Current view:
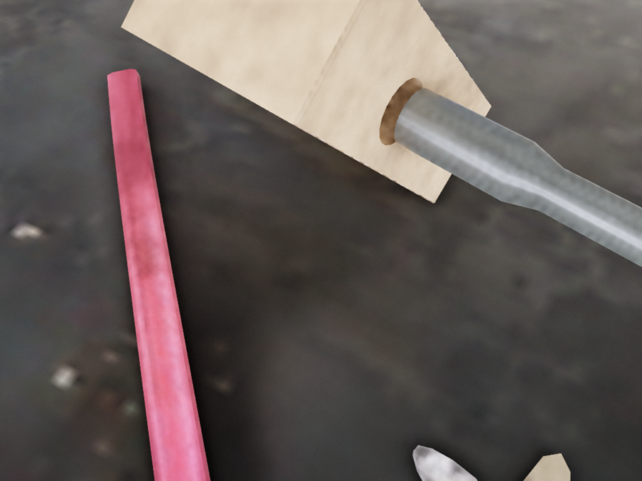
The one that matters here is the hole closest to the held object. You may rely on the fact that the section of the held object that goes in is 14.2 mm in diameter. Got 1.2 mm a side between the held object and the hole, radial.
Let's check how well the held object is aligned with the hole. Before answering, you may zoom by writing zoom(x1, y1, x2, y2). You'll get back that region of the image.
zoom(292, 0, 642, 350)
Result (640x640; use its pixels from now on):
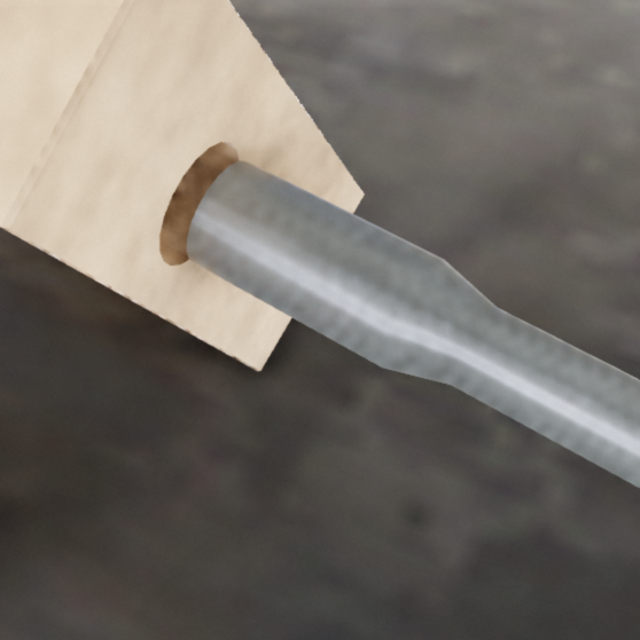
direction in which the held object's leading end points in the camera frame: [-0.76, -0.51, 0.42]
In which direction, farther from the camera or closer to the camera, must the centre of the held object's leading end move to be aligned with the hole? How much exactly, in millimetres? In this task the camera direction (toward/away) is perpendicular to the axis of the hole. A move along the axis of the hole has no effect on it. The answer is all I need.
closer, 3.2 mm
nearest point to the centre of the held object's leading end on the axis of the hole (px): (210, 210)
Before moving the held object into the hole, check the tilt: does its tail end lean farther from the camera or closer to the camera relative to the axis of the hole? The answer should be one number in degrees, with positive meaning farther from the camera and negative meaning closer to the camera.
0.2
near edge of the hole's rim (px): (174, 192)
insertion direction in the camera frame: [-0.76, -0.49, 0.42]
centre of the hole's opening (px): (200, 205)
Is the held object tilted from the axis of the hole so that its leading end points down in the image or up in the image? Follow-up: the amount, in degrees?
up, 0.8°
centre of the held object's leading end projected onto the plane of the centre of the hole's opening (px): (210, 207)
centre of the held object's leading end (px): (220, 213)
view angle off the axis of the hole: 65.5°
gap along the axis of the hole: 1.6 mm
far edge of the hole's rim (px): (223, 217)
